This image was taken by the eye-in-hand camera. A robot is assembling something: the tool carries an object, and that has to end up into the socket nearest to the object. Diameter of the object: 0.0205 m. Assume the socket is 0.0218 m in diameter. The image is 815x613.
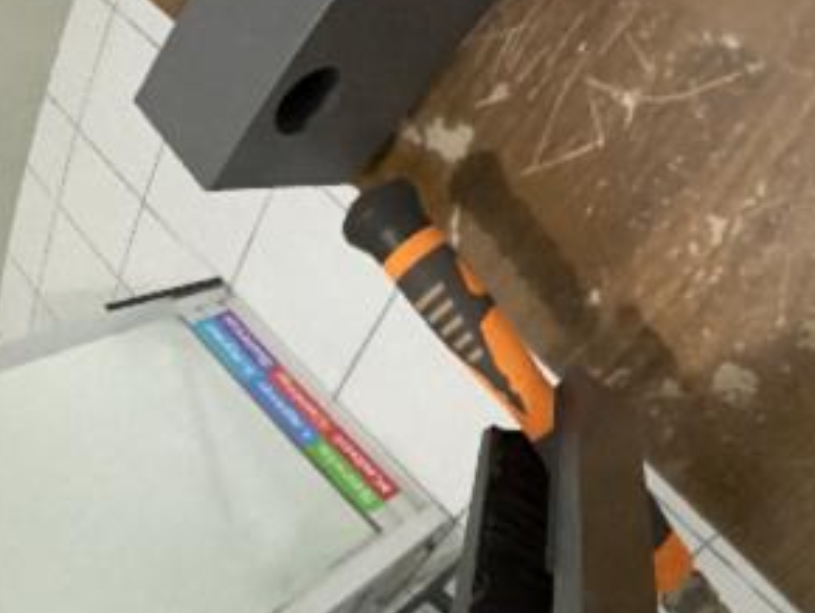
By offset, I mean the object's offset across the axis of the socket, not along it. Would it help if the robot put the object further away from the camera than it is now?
Yes

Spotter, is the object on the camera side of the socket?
Yes

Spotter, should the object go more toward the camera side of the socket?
No

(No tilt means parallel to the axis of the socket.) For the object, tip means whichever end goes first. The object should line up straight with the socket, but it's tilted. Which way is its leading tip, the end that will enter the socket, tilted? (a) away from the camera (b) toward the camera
b

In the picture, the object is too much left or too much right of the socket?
Too much left
